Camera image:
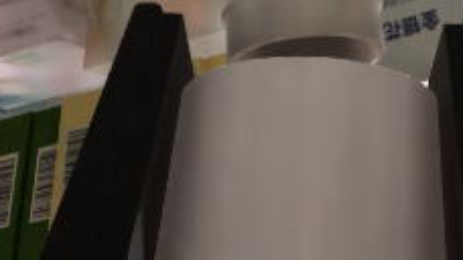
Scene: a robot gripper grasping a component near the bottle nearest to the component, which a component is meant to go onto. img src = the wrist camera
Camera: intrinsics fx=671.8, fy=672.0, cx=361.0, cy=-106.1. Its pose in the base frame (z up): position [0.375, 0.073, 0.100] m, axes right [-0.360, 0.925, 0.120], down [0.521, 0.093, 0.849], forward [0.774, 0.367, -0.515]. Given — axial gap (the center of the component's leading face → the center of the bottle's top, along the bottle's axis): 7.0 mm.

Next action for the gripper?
Swing the component's back end 8° to the right and 4° away from the viewer, pivoting on its leading end. Then slide it straight on.
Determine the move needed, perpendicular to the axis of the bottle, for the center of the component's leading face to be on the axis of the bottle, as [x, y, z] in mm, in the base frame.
[-0.1, -0.1, 0.0]
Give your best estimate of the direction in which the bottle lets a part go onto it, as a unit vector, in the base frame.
[0.00, 0.00, -1.00]
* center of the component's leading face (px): (310, 103)
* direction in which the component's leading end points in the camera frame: [0.01, -0.82, 0.58]
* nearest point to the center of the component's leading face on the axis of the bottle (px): (310, 103)
